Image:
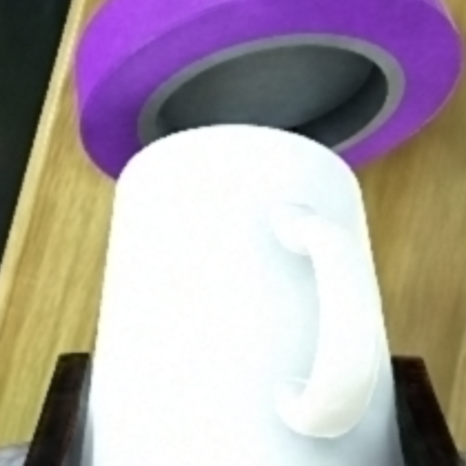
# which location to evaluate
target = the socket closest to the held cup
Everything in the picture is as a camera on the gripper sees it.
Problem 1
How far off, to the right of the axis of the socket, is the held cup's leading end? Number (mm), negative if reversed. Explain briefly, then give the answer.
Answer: Leading end at x=237, y=181, socket at x=271, y=114
Gap along the axis ≈ 16.0 mm
Pushed straight in, it lands at x=226, y=132
Its miss has a component of 48.7 px left
Scale that way ≈ 3.43 px/mm
Offset = 48.7 / 3.43 = 14.2 mm
Answer: -14.2

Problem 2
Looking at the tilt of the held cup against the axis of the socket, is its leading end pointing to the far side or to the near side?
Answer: Far side
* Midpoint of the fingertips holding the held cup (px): x=239, y=367
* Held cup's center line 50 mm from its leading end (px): x=242, y=364
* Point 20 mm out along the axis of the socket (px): x=288, y=176
